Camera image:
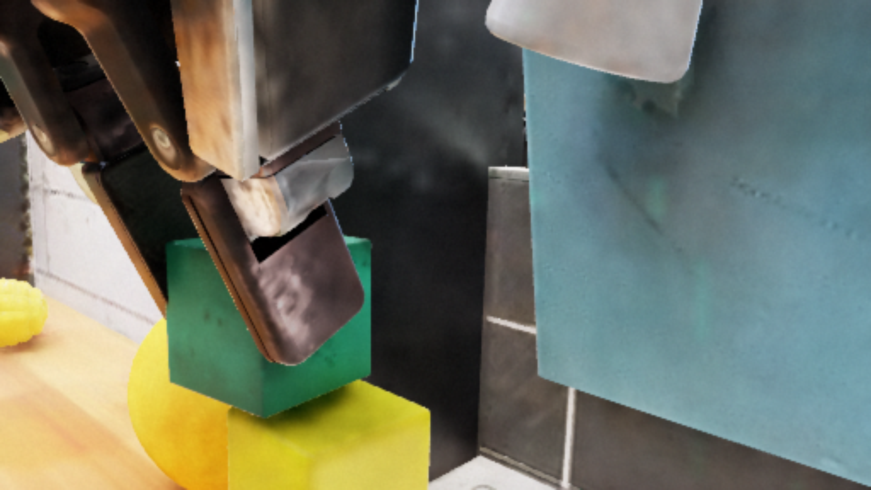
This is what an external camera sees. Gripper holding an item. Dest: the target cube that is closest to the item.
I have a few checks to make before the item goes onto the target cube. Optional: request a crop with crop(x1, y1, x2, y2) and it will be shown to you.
crop(40, 40, 490, 490)
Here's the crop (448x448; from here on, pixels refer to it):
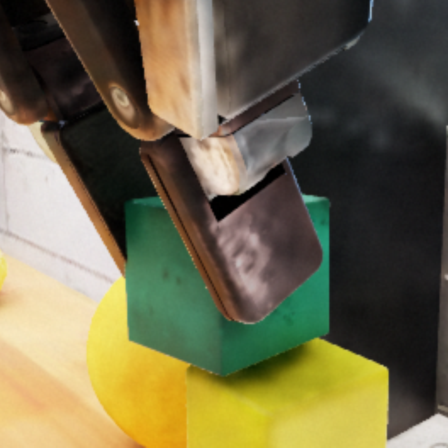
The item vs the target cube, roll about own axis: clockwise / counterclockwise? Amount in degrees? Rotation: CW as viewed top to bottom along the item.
8 degrees counterclockwise
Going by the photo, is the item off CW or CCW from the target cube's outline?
It's off 8° CCW.
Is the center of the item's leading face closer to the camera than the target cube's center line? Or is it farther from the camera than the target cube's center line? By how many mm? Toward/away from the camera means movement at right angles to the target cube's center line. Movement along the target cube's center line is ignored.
8.9 mm farther
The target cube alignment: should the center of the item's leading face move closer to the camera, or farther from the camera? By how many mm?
8.9 mm closer
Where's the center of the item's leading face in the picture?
x=230, y=337
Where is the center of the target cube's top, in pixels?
x=288, y=364
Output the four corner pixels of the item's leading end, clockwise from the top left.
x=126, y=341, x=237, y=306, x=330, y=333, x=222, y=378
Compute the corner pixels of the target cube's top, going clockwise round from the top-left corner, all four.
x=183, y=362, x=300, y=327, x=392, y=365, x=272, y=413
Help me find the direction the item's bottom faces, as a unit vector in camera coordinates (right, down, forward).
[-0.02, 0.99, 0.17]
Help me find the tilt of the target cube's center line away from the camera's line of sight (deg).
67
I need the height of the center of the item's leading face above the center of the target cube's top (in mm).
2.6
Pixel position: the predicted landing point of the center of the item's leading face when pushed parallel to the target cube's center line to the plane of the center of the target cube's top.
x=231, y=349
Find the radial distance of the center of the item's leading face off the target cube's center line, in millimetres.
14.5
